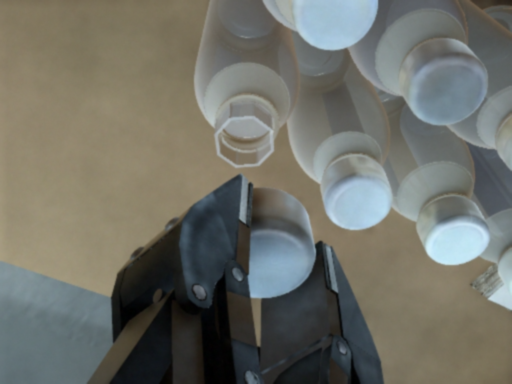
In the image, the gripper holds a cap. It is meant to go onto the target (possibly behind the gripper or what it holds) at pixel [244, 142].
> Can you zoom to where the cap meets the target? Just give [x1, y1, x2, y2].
[140, 0, 440, 300]
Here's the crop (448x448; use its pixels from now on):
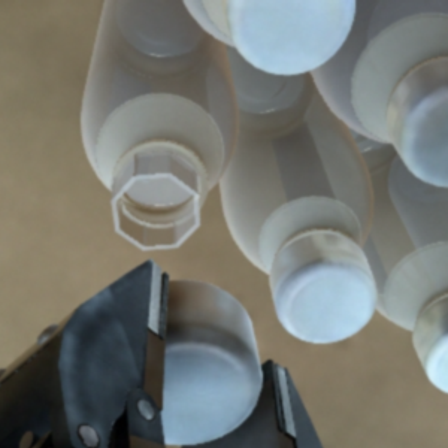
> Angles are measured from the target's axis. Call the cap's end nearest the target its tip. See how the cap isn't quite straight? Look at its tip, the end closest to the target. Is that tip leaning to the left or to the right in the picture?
Left
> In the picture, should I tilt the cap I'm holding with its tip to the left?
No
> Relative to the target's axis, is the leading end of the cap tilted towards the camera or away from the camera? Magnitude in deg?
2 degrees away
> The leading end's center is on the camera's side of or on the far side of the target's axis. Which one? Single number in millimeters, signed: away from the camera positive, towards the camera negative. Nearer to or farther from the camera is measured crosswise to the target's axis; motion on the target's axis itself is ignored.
-3.0
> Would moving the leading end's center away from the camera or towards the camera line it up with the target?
Away
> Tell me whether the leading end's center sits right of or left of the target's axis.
Right
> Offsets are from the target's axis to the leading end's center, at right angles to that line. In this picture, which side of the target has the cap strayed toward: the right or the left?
It has strayed toward the right.
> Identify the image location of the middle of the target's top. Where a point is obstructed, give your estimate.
(156, 212)
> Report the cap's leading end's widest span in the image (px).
146
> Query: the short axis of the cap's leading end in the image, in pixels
116
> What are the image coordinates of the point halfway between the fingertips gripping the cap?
(175, 356)
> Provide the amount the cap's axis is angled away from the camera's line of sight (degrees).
38
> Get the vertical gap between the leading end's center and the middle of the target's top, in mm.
61.8
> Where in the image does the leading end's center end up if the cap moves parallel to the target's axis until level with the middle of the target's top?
(176, 203)
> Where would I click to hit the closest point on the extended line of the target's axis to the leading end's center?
(154, 350)
